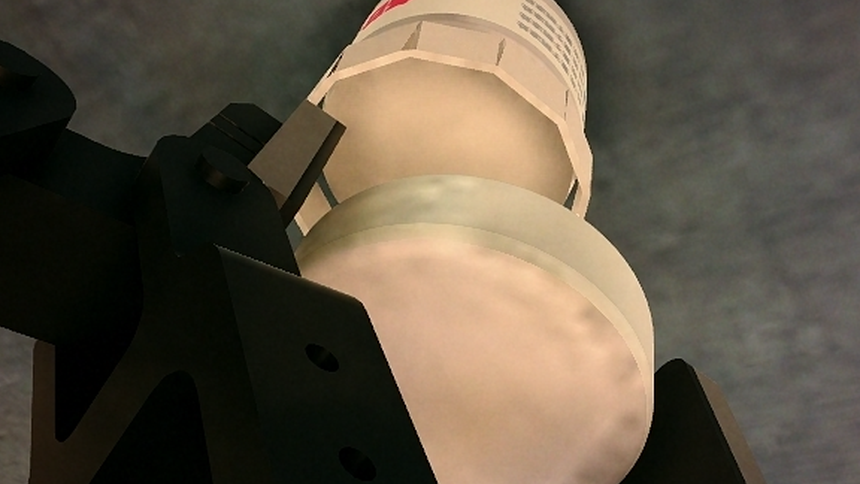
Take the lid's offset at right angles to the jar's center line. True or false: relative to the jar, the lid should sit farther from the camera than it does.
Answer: False

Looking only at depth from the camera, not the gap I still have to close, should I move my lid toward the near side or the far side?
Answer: Toward the near side.

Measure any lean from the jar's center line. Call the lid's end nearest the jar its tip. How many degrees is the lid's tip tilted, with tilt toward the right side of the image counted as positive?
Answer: 2°

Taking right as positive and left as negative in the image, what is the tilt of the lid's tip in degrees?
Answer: 2°

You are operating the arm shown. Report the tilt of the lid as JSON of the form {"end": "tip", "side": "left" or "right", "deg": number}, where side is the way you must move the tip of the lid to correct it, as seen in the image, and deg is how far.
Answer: {"end": "tip", "side": "left", "deg": 2}

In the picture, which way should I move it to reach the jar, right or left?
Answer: left
